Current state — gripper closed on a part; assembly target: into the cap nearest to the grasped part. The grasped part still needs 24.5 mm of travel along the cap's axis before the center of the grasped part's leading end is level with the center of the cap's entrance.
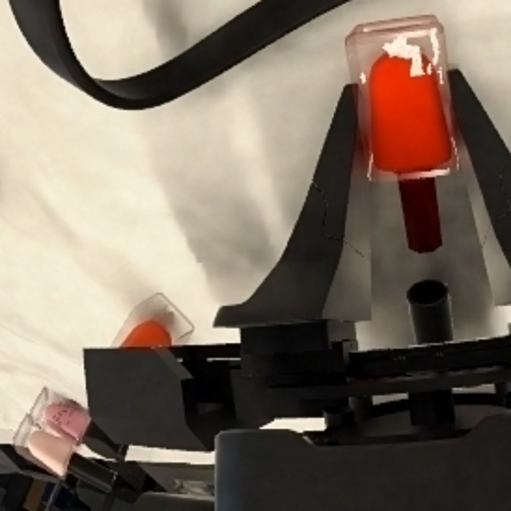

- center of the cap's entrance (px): (427, 292)
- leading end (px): (425, 243)
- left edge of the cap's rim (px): (409, 294)
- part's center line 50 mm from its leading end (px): (406, 108)
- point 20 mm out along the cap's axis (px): (421, 250)
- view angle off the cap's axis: 50°
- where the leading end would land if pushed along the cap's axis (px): (432, 294)
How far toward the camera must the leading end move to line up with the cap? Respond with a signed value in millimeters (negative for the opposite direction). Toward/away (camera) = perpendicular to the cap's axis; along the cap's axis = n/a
-2
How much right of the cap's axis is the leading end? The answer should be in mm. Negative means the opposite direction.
2
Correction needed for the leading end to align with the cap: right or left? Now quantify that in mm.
left, 2 mm
